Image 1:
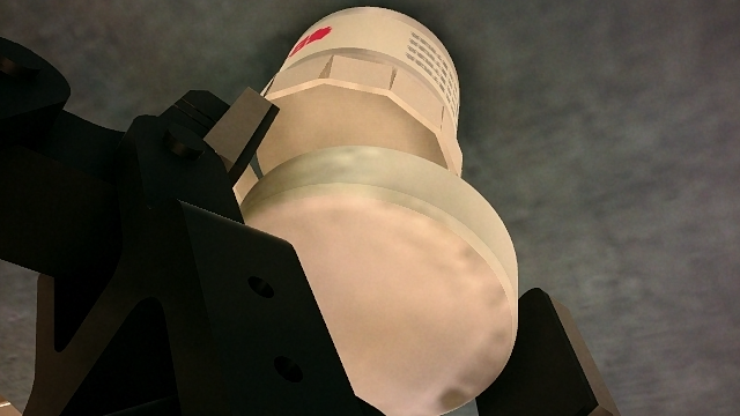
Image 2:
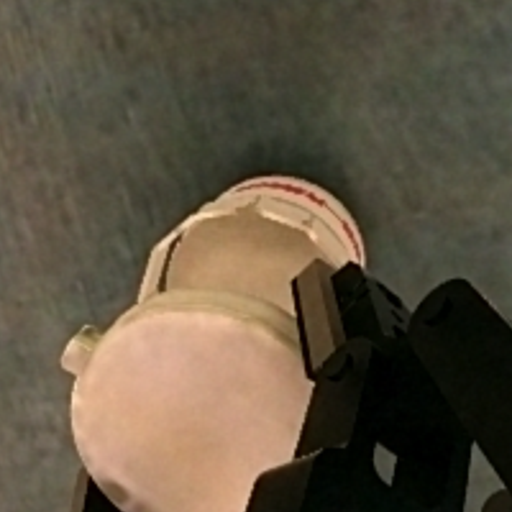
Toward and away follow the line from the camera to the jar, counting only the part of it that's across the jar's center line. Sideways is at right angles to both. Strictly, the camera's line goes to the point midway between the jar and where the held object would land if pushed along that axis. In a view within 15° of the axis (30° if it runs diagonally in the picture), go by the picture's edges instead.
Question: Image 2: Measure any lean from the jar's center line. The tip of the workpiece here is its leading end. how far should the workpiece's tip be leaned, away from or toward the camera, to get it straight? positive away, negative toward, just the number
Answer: -2°
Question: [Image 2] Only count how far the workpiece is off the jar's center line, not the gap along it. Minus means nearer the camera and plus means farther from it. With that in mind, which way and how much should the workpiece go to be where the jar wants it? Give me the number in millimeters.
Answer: -9.4 mm
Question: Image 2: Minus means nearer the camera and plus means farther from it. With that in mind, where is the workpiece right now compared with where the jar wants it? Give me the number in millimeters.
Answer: +9.4 mm
